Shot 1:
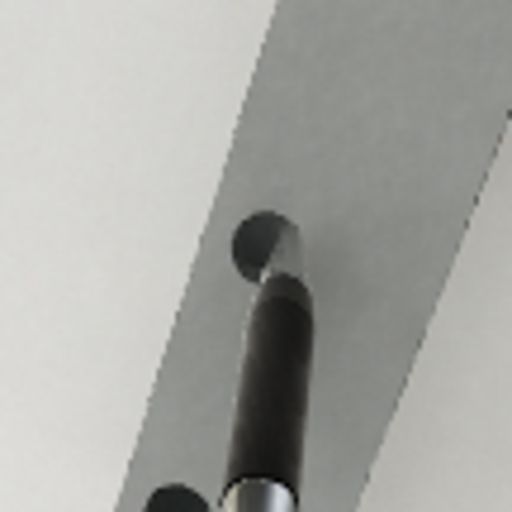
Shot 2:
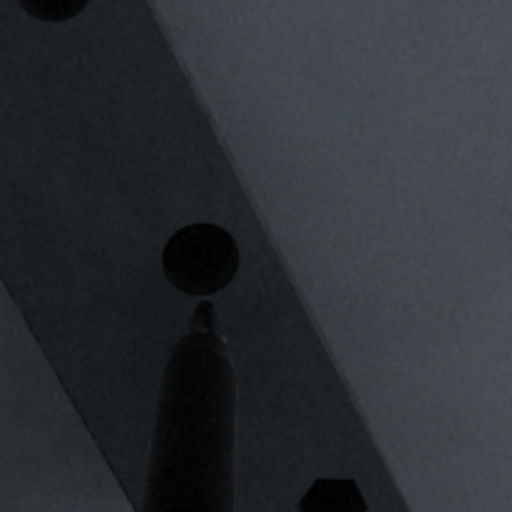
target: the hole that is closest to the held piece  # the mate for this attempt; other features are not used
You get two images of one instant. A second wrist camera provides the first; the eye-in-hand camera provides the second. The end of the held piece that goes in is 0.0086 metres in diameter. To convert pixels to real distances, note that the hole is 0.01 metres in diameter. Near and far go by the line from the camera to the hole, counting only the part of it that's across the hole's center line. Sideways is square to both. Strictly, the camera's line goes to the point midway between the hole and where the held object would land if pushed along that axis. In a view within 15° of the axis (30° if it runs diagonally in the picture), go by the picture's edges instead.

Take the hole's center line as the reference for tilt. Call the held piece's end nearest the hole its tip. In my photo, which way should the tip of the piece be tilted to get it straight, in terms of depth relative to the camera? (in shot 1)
Away from the camera
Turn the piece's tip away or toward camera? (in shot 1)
away
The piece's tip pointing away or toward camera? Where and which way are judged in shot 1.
toward
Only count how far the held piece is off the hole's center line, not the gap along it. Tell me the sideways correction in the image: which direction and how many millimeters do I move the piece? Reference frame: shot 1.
Left, 2.1 mm
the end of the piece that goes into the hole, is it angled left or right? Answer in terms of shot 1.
left
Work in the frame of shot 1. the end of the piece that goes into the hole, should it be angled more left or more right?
right
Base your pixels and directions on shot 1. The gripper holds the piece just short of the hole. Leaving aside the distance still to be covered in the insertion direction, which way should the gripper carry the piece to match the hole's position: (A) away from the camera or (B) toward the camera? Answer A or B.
A
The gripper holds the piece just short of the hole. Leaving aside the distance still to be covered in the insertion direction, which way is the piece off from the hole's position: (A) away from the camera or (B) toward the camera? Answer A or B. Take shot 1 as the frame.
B
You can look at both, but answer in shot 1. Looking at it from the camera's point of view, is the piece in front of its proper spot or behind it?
front
